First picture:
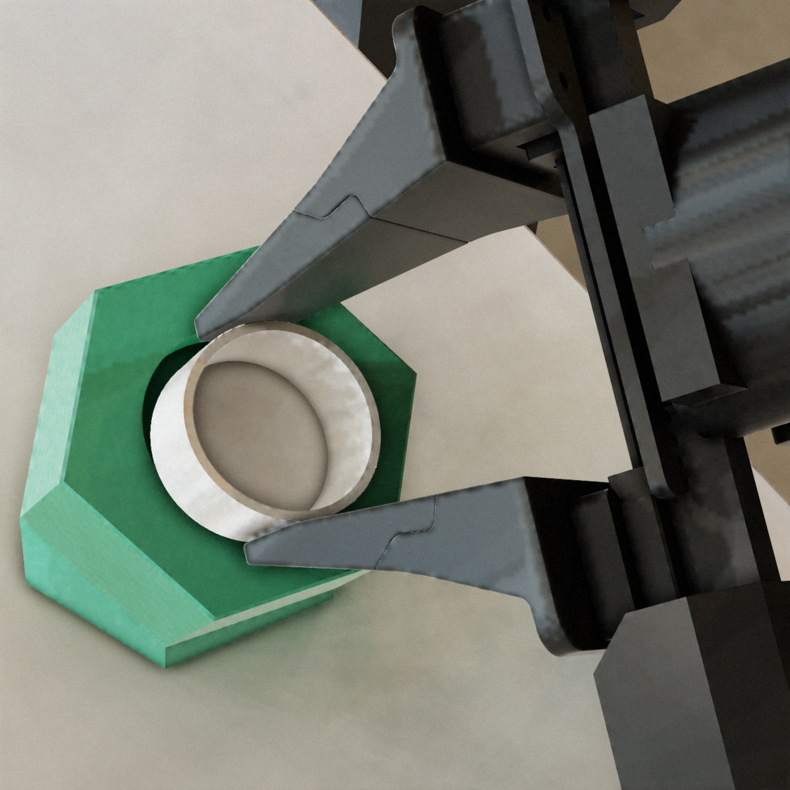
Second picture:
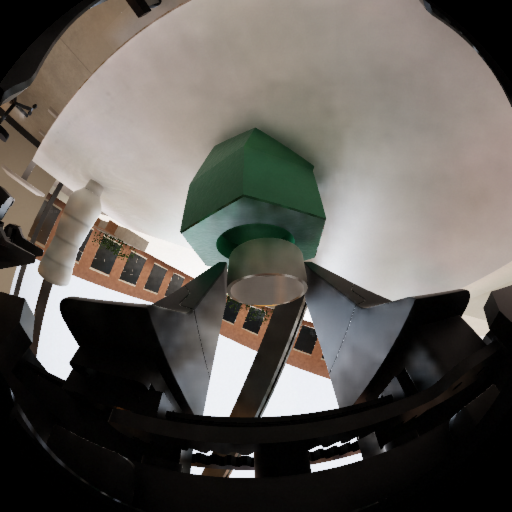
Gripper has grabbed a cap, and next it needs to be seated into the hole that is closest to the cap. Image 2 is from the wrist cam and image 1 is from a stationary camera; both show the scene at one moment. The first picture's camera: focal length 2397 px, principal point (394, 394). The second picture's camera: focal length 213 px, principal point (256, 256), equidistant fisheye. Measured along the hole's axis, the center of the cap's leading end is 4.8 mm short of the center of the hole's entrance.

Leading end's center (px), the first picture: (241, 449)
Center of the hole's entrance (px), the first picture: (245, 425)
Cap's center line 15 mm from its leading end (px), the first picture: (274, 427)
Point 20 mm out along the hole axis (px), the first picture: (280, 399)
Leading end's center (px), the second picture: (266, 258)
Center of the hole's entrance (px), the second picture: (255, 246)
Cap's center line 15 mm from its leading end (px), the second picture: (267, 284)
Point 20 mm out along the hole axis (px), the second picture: (257, 283)
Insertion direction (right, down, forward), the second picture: [-0.03, -0.89, 0.45]
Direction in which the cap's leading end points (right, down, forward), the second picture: [0.00, -0.84, 0.54]
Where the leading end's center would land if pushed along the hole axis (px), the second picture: (265, 249)
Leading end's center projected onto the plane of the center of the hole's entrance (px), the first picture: (233, 455)

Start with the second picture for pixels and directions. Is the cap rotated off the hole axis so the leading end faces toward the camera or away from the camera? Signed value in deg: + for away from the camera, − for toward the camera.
6

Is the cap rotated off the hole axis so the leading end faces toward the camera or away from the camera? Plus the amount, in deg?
Away, 6°

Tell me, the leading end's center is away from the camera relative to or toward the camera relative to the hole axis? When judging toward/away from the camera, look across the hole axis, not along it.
Away
